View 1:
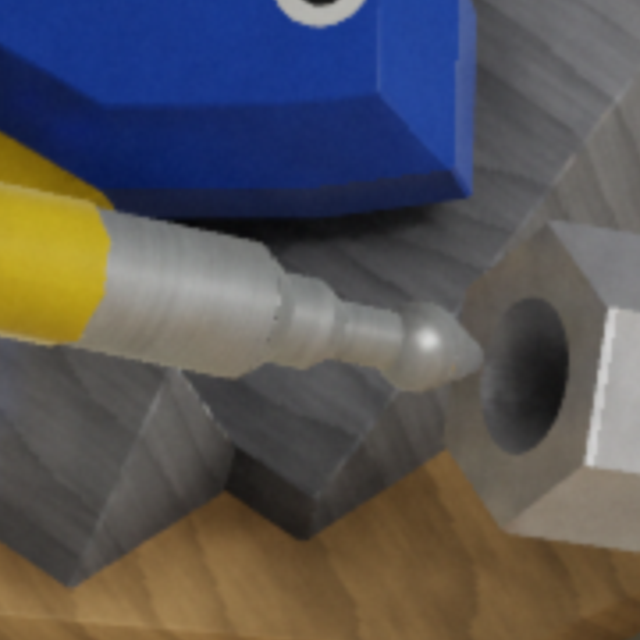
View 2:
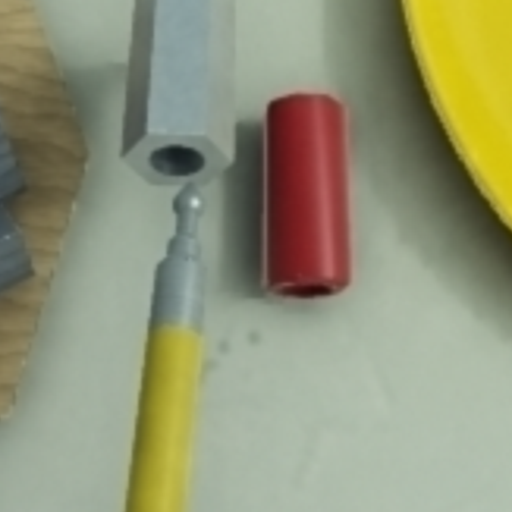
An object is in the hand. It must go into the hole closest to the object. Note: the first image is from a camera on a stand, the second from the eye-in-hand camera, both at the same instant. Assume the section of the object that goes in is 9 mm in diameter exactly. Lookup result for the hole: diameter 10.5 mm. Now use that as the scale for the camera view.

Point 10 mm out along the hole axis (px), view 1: [396, 356]
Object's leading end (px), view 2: [191, 183]
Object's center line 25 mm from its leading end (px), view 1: [143, 289]
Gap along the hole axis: 6 mm
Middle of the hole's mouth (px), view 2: [176, 161]

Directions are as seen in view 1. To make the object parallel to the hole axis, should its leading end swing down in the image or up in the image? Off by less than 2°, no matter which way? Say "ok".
Up

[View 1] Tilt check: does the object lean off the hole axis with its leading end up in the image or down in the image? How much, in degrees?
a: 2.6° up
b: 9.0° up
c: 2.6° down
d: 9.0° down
c
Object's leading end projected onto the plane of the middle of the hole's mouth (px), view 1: [556, 371]

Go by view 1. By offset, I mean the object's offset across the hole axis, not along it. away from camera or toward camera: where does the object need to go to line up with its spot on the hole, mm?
away from camera, 4 mm

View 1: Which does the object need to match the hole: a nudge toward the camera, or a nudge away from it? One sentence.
It needs a nudge away from the camera.
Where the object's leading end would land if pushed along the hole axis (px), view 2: [193, 154]
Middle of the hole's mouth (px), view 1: [524, 375]
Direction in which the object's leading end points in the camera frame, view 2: [0.10, -0.78, 0.61]
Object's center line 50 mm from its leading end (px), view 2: [161, 452]
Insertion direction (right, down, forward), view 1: [0.79, 0.12, 0.60]
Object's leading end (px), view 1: [477, 359]

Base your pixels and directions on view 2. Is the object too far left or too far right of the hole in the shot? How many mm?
Right, 3 mm
